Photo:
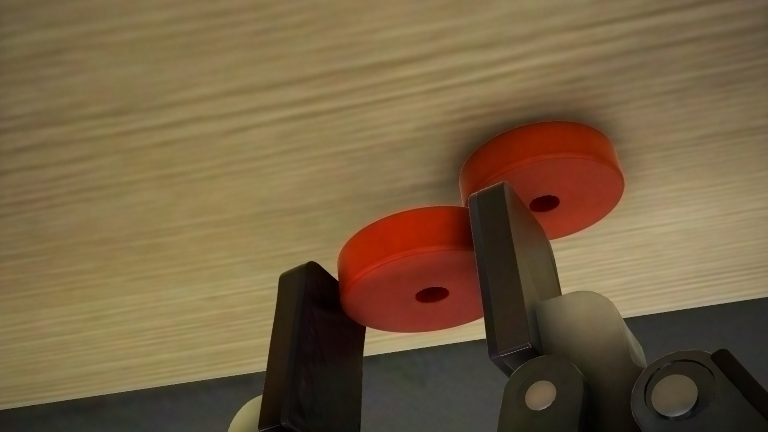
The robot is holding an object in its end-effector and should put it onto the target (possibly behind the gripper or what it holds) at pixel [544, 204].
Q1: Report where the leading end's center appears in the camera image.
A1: (425,253)

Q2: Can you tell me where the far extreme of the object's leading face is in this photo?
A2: (438,291)

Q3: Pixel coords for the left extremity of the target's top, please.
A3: (464,219)

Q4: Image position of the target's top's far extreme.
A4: (547,242)

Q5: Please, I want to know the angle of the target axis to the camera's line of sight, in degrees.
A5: 59.0°

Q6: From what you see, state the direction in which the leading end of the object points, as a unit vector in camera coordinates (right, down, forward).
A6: [-0.11, -0.83, 0.54]

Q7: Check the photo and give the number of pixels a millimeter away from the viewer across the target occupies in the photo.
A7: 2.3

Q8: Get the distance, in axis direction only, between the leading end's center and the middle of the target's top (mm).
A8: 14.1 mm

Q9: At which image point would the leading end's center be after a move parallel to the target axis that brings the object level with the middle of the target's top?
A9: (417,196)

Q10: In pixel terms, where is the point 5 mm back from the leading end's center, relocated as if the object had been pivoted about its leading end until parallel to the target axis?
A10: (428,274)

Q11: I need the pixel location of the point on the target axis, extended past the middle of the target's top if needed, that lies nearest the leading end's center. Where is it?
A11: (558,258)

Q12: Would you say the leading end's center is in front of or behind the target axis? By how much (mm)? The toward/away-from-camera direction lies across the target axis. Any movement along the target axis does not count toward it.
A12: In front, 12.7 mm

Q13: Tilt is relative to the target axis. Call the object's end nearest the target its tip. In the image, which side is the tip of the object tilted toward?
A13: Left

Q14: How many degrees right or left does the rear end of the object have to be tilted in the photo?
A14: 1.6° left.
